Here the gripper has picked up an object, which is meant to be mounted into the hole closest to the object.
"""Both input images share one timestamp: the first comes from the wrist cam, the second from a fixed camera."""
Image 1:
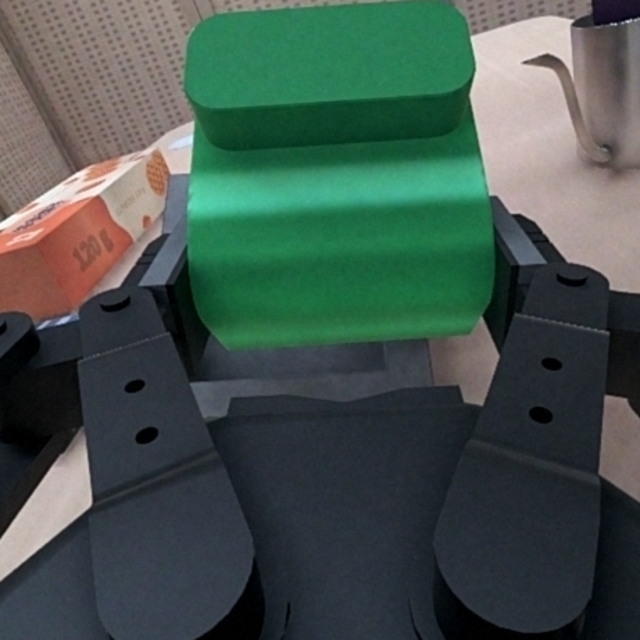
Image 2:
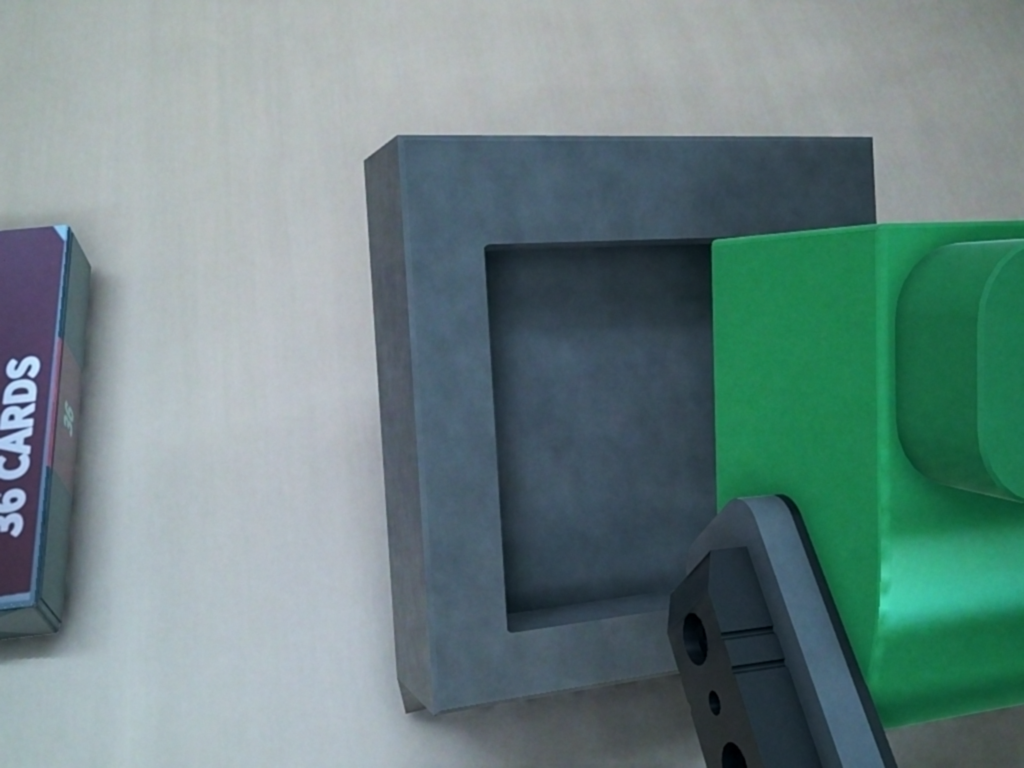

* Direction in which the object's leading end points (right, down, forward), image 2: [-0.32, -0.07, 0.95]
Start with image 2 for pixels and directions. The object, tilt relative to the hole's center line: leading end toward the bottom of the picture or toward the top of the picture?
Up
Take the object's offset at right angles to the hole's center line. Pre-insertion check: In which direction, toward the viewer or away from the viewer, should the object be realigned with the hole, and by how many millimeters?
Toward the viewer, 20 mm
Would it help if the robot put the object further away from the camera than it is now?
No
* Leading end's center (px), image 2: (900, 445)
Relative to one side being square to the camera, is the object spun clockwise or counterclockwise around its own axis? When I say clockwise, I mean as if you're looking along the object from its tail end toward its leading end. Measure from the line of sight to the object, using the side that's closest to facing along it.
Counterclockwise
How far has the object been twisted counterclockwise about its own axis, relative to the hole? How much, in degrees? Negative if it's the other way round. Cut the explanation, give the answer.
0
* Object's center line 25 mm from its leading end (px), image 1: (337, 185)
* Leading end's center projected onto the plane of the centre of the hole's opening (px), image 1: (344, 288)
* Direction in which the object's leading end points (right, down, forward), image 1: [0.03, 0.43, 0.90]
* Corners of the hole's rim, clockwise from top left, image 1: (199, 210), (371, 200), (389, 370), (184, 383)
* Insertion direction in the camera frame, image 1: [0.01, 0.48, 0.88]
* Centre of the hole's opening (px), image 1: (286, 283)
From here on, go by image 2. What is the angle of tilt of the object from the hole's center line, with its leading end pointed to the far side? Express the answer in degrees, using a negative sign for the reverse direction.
1
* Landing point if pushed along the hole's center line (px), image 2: (767, 432)
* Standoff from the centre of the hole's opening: 36 mm
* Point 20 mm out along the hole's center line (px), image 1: (279, 256)
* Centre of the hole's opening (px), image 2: (669, 424)
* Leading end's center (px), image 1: (342, 234)
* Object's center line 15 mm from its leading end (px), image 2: (970, 459)
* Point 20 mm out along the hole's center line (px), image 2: (729, 430)
